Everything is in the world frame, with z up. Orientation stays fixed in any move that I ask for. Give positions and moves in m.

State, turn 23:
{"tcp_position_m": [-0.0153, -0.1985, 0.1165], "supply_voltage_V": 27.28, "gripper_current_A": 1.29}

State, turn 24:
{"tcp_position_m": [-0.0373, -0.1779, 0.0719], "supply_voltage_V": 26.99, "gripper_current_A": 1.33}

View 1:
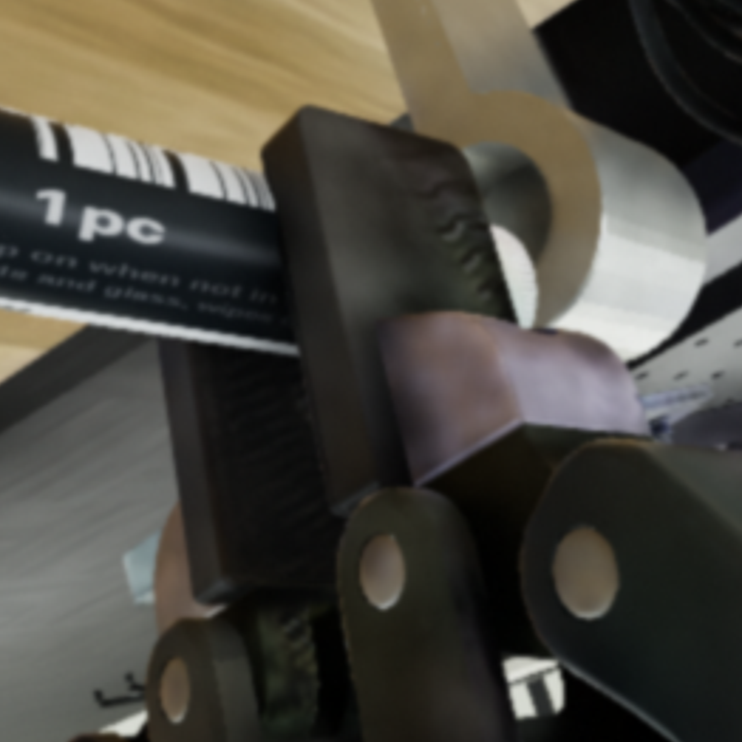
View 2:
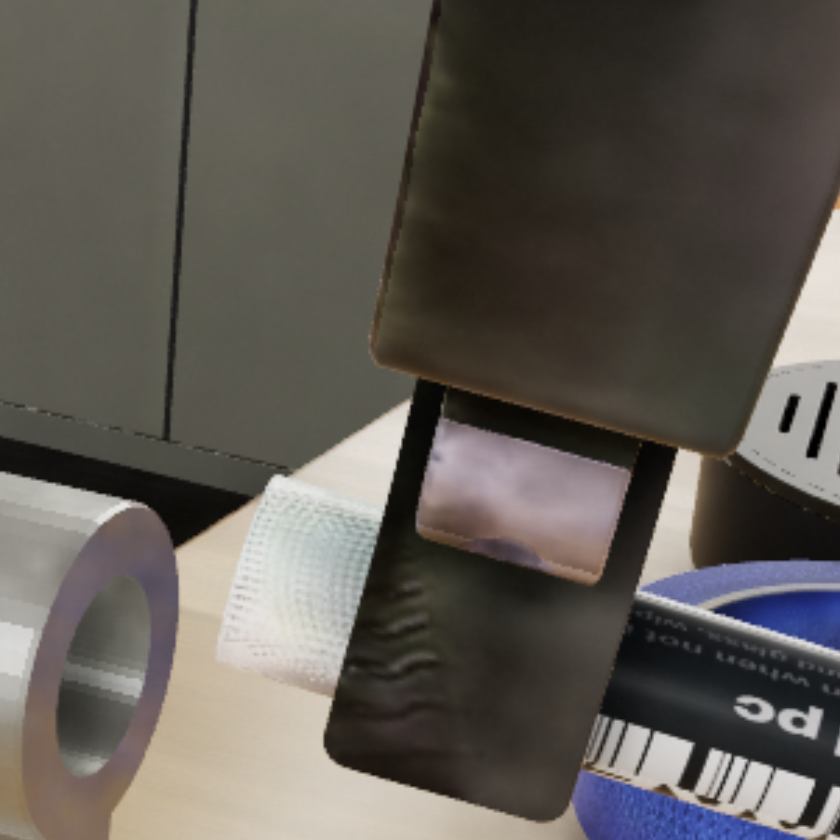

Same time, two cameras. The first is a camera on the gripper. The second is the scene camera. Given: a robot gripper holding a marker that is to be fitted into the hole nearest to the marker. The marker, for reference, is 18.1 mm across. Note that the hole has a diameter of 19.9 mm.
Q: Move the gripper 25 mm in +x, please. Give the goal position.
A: [-0.0123, -0.1779, 0.0719]
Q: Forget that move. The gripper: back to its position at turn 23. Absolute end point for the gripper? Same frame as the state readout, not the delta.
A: [-0.0153, -0.1985, 0.1165]
